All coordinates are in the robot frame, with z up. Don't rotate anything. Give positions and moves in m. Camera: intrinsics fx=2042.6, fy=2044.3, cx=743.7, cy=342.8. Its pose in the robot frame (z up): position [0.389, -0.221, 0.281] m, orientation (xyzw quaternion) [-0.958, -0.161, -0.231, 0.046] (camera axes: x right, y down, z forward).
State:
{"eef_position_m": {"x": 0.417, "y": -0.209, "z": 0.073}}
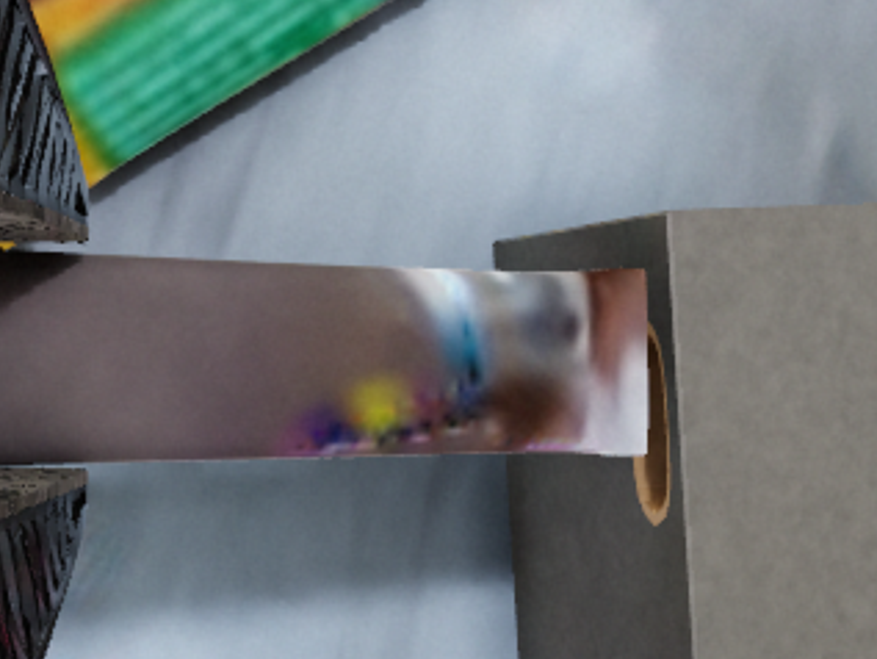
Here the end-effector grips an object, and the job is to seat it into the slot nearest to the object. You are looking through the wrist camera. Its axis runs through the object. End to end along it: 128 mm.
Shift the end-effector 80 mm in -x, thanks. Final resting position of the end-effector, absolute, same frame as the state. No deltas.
{"x": 0.337, "y": -0.209, "z": 0.073}
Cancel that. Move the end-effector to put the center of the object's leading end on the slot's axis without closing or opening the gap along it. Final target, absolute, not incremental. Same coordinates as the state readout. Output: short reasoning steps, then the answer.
Now at {"x": 0.417, "y": -0.209, "z": 0.073}
Move by {"x": 0.003, "y": -0.007, "z": -0.007}
x: 0.417 + 0.003 = 0.420
y: -0.209 - 0.007 = -0.216
z: 0.073 - 0.007 = 0.066
So: {"x": 0.420, "y": -0.216, "z": 0.066}
